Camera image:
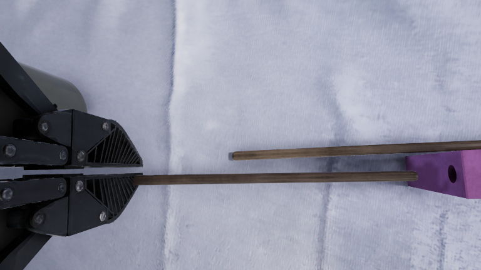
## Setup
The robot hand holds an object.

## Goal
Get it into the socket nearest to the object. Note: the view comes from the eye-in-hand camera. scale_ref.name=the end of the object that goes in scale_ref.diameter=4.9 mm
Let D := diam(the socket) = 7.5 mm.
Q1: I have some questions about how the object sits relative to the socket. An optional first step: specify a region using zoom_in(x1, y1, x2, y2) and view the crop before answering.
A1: zoom_in(320, 80, 460, 220)
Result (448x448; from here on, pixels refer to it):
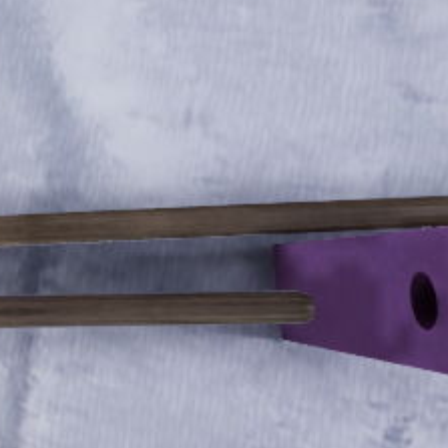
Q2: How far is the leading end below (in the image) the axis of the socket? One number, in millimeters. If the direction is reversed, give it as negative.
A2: 0.3
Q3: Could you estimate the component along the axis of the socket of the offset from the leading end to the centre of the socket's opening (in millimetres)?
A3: 11.1
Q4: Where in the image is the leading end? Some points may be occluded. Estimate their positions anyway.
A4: (311, 306)
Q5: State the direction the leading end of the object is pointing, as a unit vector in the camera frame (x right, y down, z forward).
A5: [0.94, -0.06, -0.34]
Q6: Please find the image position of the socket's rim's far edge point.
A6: (410, 301)
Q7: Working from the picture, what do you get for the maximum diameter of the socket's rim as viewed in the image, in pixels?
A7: 60
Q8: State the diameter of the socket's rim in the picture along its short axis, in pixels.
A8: 26
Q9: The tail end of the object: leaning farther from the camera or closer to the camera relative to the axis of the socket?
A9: Farther
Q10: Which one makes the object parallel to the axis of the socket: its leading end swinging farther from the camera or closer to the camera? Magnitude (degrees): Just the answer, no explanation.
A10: 6 degrees farther
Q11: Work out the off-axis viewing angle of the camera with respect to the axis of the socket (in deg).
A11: 69
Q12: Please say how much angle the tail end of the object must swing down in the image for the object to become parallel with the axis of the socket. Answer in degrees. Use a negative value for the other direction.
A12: 1
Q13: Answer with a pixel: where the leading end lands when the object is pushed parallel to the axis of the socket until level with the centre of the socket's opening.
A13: (402, 303)
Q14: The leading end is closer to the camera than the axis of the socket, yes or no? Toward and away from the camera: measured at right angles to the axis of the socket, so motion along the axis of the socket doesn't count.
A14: No
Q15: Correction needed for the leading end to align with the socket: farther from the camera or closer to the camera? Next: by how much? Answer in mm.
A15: 6.4 mm closer
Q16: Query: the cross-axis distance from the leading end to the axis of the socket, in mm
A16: 6.5
